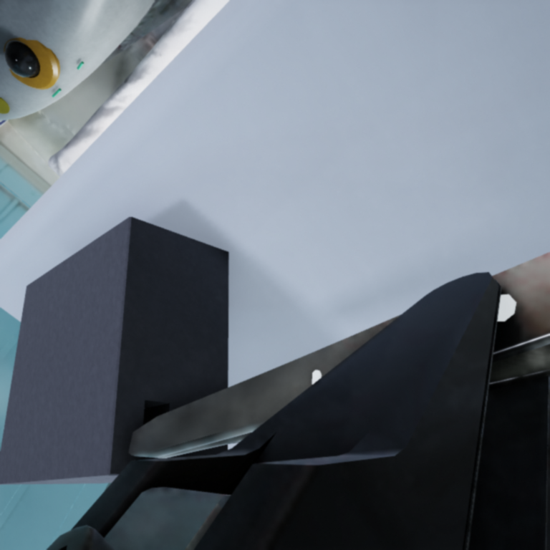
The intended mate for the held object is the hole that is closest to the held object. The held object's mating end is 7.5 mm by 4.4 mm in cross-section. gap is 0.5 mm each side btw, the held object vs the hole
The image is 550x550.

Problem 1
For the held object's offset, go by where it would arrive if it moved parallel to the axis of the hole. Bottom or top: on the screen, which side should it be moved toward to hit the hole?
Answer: top

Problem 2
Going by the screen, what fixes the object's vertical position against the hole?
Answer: Bring it higher

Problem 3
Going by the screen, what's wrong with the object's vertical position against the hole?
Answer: It's low

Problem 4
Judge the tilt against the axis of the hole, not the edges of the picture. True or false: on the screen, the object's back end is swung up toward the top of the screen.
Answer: True

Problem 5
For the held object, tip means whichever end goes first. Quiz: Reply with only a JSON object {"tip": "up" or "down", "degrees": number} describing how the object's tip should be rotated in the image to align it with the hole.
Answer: {"tip": "up", "degrees": 5}

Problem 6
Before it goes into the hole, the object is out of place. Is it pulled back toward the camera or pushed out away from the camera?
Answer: Pulled back

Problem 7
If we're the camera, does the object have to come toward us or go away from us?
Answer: away from us

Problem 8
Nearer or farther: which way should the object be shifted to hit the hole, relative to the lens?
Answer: Farther

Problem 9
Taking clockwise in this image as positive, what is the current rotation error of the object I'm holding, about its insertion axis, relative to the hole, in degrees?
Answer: +14°

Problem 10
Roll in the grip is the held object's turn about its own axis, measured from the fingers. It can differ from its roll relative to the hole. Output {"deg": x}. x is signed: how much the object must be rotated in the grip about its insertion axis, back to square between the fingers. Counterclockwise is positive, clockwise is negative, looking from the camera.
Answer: {"deg": -27}

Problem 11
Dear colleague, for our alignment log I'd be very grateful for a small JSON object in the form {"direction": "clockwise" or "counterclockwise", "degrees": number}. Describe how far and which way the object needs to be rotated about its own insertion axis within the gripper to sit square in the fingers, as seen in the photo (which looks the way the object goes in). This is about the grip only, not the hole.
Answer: {"direction": "clockwise", "degrees": 27}

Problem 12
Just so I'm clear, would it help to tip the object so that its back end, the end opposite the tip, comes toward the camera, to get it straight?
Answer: Yes
